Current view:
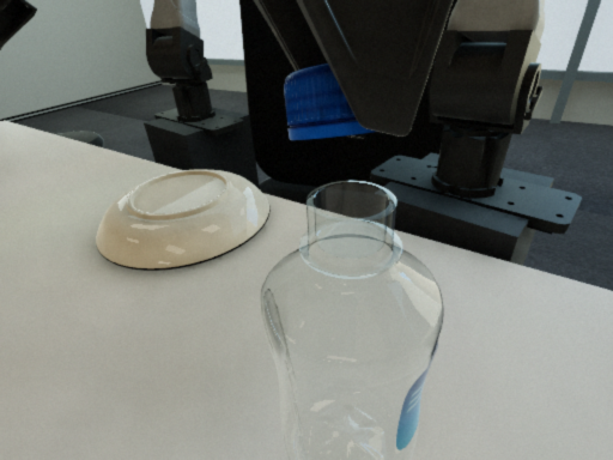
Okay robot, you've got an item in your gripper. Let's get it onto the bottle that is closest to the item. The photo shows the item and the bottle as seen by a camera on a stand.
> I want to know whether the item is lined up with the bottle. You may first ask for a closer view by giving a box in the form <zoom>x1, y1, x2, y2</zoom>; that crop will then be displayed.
<zoom>210, 60, 420, 270</zoom>
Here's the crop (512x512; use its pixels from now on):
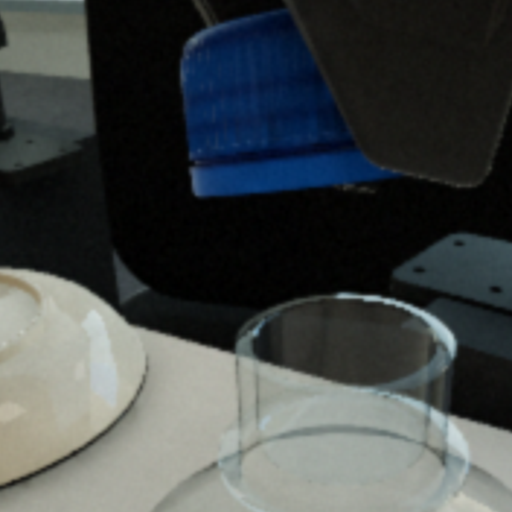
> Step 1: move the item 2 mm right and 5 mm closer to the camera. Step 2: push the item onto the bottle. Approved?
No. Swing the item's top 5 degrees right and 16 degrees closer to the camera, pivoting on its lower end. Then make that move, and push it straight on.
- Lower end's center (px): (331, 179)
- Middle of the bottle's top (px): (343, 339)
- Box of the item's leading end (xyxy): [194, 163, 473, 196]
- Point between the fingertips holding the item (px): (371, 178)
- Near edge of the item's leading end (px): (325, 186)
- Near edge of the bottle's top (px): (343, 398)
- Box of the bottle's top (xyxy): [235, 292, 455, 397]
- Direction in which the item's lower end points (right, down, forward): [0.11, 0.95, 0.28]
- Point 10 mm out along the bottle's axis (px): (344, 262)
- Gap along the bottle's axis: 18 mm
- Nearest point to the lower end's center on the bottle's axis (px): (345, 194)
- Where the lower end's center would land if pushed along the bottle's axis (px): (330, 319)
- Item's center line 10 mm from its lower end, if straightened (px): (331, 89)
